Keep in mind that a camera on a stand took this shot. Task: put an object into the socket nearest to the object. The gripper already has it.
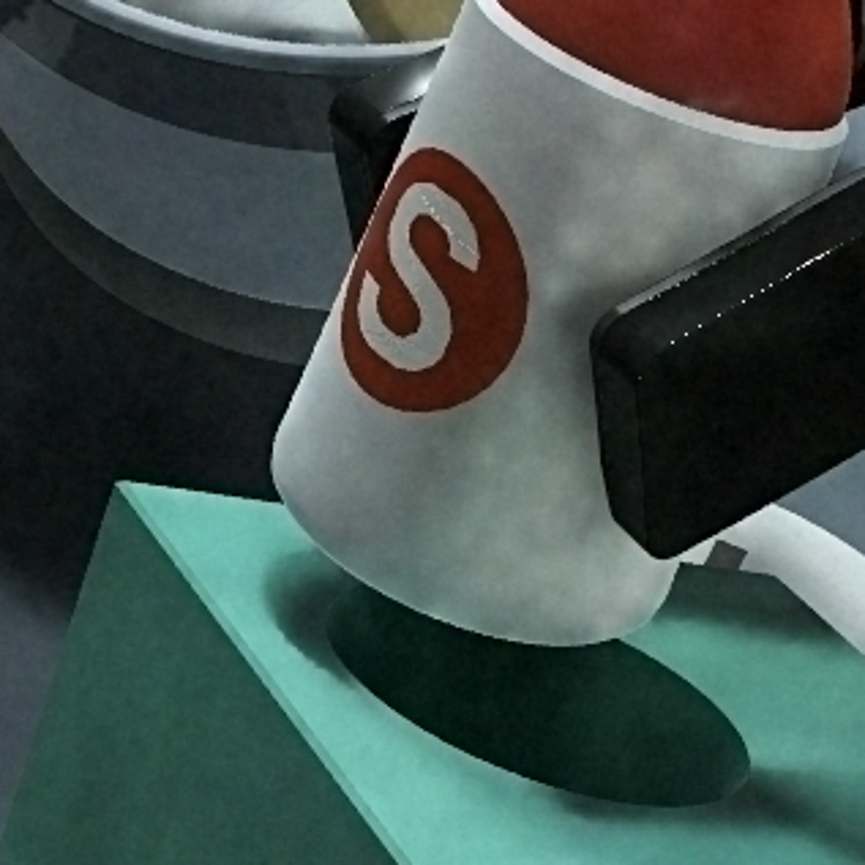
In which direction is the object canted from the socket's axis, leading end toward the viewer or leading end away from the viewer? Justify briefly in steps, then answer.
If it were straight, the object would be seen about 71° from end-on
It's seen about 65° from end-on
Its back end leans 71 - 65 = 6° toward the viewer, so its leading end points away from the viewer
Final answer: Away
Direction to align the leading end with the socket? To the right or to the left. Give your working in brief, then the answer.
Leading end at (462, 537), socket at (538, 686)
Gap along the axis ≈ 9.5 mm
Pushed straight in, it lands at (425, 633)
Its miss has a component of 124.3 px to the left
Scale that way ≈ 11.53 px/mm
Offset = 124.3 / 11.53 = 10.8 mm
Final answer: Right
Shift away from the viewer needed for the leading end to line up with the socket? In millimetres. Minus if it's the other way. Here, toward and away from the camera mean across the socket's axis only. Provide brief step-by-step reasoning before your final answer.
Leading end at (462, 537), socket at (538, 686)
Gap along the axis ≈ 9.5 mm
Pushed straight in, it lands at (425, 633)
Its miss has a component of 9.2 px away from the viewer
Scale that way ≈ 4.2 px/mm
Offset = 9.2 / 4.2 = 2.2 mm
Final answer: -2.2
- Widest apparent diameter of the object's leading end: 412 px
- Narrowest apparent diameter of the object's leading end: 177 px
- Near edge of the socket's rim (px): (511, 772)
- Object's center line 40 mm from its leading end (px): (637, 113)
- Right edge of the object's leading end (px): (652, 617)
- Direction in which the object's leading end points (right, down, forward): [-0.33, 0.82, 0.48]
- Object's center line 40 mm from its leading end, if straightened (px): (627, 96)
